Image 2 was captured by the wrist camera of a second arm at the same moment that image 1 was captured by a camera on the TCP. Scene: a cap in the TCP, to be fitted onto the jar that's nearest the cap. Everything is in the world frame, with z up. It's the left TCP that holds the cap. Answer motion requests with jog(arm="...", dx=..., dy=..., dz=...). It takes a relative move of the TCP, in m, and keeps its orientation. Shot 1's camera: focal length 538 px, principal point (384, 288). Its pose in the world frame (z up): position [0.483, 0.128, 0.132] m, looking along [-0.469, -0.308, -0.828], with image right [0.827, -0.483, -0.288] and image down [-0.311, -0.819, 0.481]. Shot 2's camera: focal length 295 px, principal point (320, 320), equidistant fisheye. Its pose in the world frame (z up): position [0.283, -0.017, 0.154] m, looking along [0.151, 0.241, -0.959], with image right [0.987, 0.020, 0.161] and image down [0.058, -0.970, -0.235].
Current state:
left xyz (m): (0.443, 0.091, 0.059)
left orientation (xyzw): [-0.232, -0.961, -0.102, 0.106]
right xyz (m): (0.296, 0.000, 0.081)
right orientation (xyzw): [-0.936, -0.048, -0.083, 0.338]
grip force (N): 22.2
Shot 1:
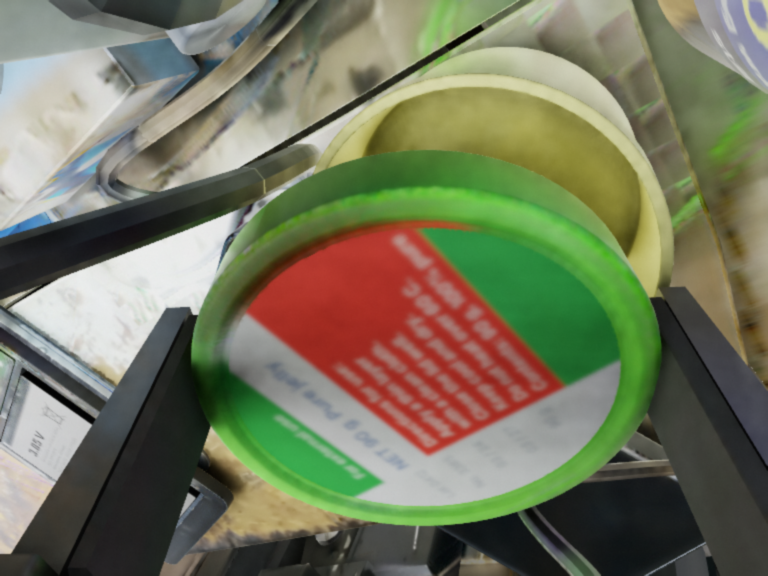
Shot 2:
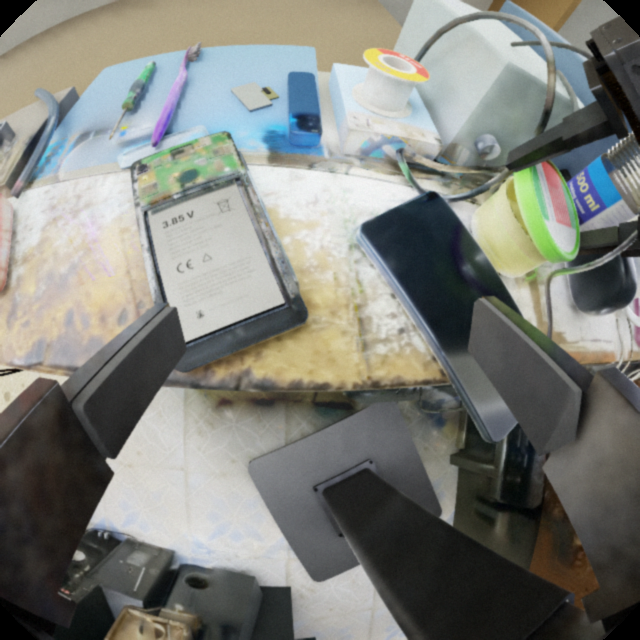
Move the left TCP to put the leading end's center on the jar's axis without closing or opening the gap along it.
jog(arm="left", dx=0.010, dy=0.006, dz=0.000)
